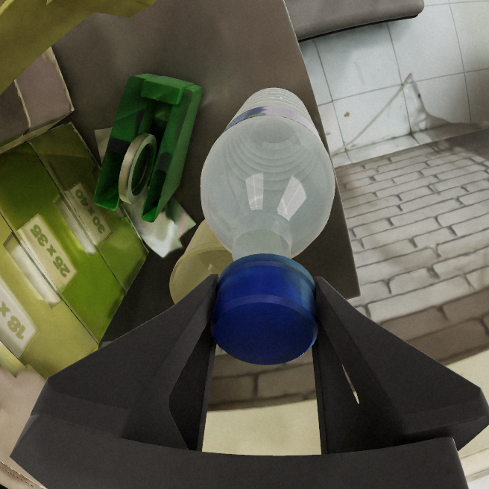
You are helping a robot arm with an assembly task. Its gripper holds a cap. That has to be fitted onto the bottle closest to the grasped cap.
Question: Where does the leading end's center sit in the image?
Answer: (266, 294)

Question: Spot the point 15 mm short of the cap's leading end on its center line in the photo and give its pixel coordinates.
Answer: (264, 325)

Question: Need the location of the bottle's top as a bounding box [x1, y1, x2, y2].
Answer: [231, 229, 290, 277]

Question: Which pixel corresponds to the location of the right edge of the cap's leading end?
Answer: (315, 297)

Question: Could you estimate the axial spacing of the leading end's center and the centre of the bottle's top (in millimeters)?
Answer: 29.8 mm

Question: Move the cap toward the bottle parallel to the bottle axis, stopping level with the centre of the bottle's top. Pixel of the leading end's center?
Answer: (268, 247)

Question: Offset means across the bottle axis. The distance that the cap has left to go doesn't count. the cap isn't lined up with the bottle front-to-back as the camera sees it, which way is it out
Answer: forward, toward the camera

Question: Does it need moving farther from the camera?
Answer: Yes.

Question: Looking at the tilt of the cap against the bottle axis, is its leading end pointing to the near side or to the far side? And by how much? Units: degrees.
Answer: 0°

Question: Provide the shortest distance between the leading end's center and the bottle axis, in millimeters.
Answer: 5.2 mm
